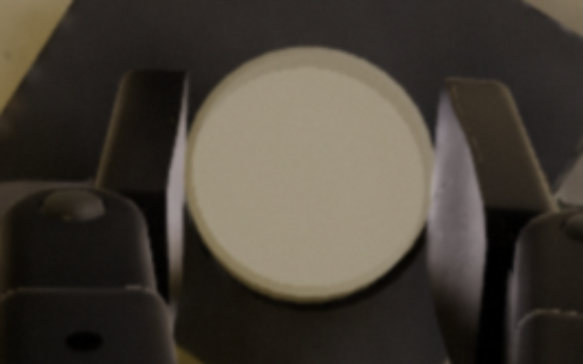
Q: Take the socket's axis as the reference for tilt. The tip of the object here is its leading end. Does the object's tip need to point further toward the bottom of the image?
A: No
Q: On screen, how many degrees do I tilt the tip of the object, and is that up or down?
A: 9°, up
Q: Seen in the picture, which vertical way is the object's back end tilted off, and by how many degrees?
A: Up, 9°
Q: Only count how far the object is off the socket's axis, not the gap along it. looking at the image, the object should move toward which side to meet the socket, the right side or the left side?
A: the right side
